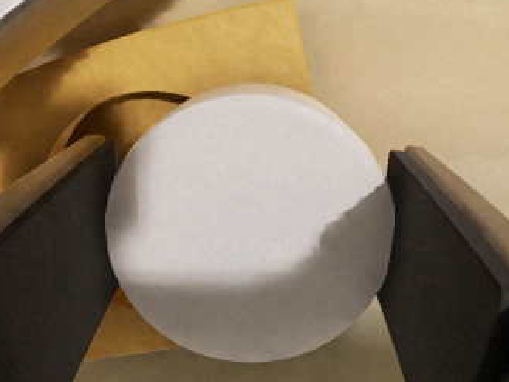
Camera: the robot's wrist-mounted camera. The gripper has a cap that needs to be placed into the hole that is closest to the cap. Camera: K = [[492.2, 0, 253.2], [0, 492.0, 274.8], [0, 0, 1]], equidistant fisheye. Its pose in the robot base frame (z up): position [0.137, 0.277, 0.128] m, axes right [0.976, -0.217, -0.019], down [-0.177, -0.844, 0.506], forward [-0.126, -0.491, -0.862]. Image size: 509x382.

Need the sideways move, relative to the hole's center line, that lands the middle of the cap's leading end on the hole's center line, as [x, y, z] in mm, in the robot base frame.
[-21.8, 2.2, 0.0]
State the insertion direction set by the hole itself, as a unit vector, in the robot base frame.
[0.00, 0.00, -1.00]
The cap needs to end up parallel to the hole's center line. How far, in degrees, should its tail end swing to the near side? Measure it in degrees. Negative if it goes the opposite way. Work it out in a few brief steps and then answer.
Leading end at [251, 207]
10 mm back along its center line: [250, 224]
If it were straight, that would be at [250, 227]
The difference has a component of 3.1 px to the near side
At about 4.75 px/mm, that's 3.1 / 4.75 = 0.7 mm
Its tail end leans asin(0.7 / 10) = 4° that way, so its leading end points to the far side
Answer: -4
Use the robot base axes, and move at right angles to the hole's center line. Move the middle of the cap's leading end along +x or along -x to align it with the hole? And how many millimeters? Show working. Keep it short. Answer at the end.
Move right ≈ -20.0 mm, along [0.86, -0.50, 0.00]
Move to the far side ≈ 9.1 mm, along [-0.50, -0.86, 0.00]
x: -20.0 × 0.86 + 9.1 × -0.5 = -21.8 mm
Answer: 21.8 mm -x
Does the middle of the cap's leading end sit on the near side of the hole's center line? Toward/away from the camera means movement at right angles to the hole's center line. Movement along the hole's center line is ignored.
yes
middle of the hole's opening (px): [154, 213]
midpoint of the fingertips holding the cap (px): [251, 210]
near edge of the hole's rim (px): [185, 95]
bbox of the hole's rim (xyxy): [41, 91, 277, 314]
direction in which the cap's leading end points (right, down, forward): [0.01, -0.45, 0.89]
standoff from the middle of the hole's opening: 3.3 mm
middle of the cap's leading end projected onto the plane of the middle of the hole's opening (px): [251, 201]
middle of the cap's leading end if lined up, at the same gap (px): [151, 219]
